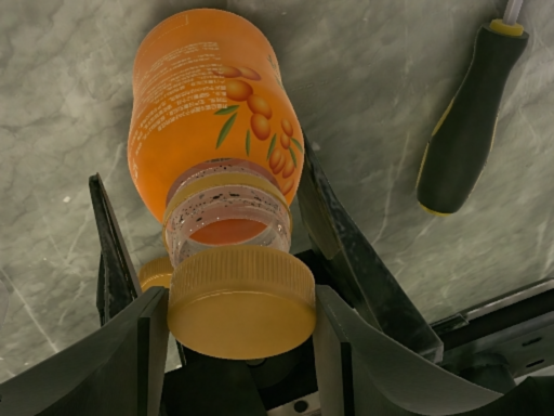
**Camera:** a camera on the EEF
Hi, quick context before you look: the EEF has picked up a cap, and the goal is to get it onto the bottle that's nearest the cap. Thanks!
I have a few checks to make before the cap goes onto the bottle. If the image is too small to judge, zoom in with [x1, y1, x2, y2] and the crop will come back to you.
[140, 160, 380, 400]
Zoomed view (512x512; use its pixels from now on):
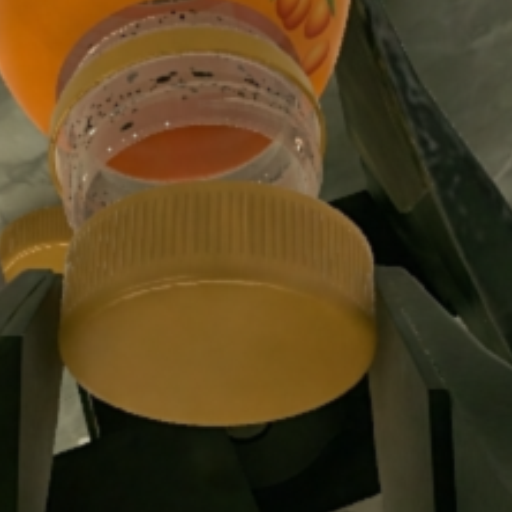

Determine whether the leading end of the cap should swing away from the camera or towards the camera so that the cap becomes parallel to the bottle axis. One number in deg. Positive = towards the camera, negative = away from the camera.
-6

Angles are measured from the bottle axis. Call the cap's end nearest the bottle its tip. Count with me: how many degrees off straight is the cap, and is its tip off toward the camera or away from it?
6 degrees, toward the camera.

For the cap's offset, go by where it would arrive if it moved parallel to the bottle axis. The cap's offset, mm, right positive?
1.8 mm

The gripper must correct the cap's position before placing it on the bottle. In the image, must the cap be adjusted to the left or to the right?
To the left

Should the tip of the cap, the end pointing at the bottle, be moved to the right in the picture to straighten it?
No

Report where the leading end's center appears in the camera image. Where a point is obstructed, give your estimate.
(220,271)

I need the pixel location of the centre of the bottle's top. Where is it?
(197,208)

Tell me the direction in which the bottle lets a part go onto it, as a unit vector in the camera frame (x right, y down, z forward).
[-0.17, -0.66, 0.73]

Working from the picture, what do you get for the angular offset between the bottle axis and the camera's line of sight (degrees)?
48°

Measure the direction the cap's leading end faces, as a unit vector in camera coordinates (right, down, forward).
[-0.03, -0.75, 0.66]

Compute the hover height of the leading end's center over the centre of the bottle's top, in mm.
11.2 mm

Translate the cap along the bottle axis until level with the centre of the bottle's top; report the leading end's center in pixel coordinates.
(210,209)

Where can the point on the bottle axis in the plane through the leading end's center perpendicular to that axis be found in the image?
(206,270)

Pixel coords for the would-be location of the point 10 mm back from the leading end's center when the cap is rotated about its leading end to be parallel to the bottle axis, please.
(229,333)

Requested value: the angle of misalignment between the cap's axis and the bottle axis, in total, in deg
10°
